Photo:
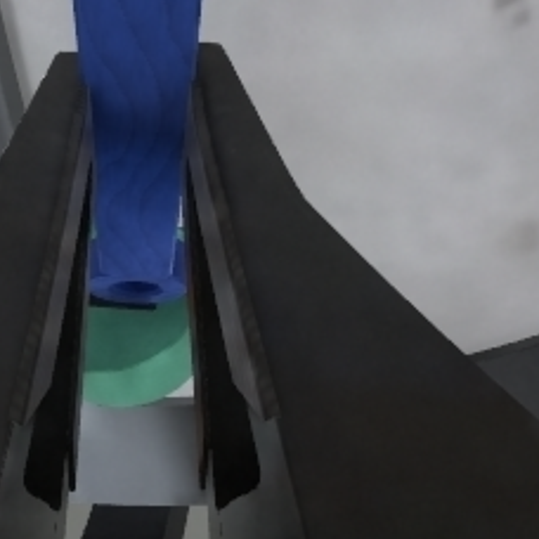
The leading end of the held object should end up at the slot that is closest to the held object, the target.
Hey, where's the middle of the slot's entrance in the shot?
(102, 284)
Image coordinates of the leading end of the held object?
(136, 284)
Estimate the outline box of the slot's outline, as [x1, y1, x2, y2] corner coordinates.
[49, 260, 155, 308]
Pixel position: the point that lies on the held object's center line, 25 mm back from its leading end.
(137, 245)
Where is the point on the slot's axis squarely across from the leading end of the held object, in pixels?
(100, 279)
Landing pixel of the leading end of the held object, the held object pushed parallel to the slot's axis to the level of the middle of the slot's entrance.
(138, 289)
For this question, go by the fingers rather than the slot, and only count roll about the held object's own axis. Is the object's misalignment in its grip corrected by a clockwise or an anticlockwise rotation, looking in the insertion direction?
Anticlockwise
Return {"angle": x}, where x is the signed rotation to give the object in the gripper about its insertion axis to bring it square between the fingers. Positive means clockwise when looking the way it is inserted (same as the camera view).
{"angle": -3}
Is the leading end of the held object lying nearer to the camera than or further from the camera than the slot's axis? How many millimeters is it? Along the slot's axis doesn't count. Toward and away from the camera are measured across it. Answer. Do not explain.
Nearer, 4 mm
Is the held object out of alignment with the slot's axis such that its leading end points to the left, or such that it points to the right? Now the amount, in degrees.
Left, 5 degrees
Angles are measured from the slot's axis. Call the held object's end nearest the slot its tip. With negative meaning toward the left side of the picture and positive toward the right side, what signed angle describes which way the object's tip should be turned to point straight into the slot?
+5°
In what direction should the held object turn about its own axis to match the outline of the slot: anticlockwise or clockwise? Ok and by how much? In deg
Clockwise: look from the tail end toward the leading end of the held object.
Clockwise, 5 degrees
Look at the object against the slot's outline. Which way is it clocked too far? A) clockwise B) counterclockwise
B
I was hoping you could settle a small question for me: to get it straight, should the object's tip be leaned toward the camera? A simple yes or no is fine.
Yes
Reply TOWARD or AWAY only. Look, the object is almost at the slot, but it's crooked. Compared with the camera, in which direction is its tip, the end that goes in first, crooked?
AWAY
